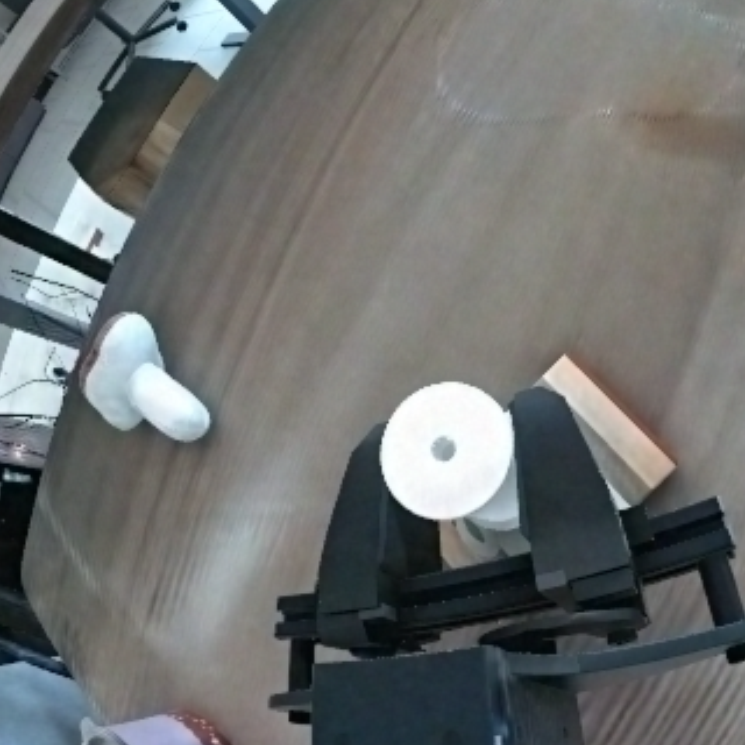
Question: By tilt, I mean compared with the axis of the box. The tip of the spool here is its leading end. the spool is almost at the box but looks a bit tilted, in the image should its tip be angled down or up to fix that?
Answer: its tip should be angled up.
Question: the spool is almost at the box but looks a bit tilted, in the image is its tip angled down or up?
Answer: its tip is angled down.
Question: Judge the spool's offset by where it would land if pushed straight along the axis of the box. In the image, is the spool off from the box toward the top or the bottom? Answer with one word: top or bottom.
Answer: top
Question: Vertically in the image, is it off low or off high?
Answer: High
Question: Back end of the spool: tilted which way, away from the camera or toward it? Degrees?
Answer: Toward the camera, 3°
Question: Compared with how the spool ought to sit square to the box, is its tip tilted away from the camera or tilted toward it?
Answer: Away from the camera
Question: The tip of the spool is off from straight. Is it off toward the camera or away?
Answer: away
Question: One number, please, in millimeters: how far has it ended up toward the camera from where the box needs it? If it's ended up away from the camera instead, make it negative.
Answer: -9 mm
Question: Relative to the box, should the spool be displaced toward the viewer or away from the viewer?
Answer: Toward the viewer
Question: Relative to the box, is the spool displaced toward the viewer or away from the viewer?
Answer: Away from the viewer
